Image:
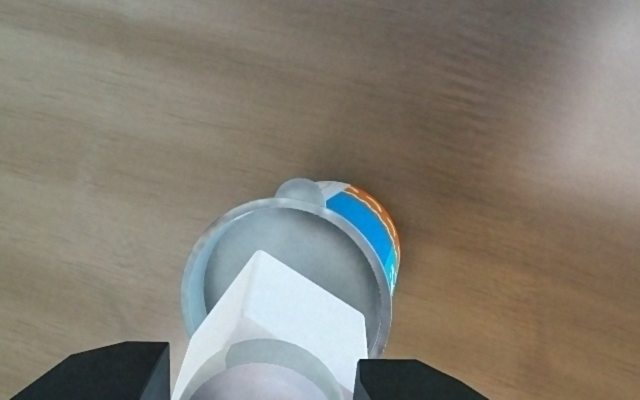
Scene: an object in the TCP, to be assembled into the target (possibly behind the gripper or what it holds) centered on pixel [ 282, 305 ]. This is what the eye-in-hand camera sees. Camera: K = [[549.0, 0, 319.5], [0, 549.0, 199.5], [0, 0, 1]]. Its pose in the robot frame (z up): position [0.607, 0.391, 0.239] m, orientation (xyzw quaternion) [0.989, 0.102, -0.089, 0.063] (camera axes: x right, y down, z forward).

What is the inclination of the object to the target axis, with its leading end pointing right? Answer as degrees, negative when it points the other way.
-12
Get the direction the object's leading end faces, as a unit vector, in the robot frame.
[-0.18, -0.13, -0.97]
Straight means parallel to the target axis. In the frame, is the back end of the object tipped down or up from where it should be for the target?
up
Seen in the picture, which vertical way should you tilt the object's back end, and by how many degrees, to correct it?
Down, 5°
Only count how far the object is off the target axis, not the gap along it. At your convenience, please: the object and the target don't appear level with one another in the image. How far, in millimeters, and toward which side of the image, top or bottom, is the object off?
Toward the bottom, 1 mm
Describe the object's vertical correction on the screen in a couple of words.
Move it up
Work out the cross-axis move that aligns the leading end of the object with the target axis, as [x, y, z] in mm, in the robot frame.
[-4.1, 0.5, 0.0]
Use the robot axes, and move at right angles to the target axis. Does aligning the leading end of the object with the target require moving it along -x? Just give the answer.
yes
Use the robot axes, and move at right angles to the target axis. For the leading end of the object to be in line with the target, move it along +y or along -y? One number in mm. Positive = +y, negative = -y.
0
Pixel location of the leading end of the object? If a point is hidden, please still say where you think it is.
x=279, y=329
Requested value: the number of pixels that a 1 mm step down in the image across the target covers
3.2
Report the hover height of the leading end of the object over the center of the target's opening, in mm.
17
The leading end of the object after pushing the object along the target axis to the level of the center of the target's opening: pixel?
x=294, y=310
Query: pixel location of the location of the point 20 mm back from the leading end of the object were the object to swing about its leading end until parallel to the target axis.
x=258, y=357
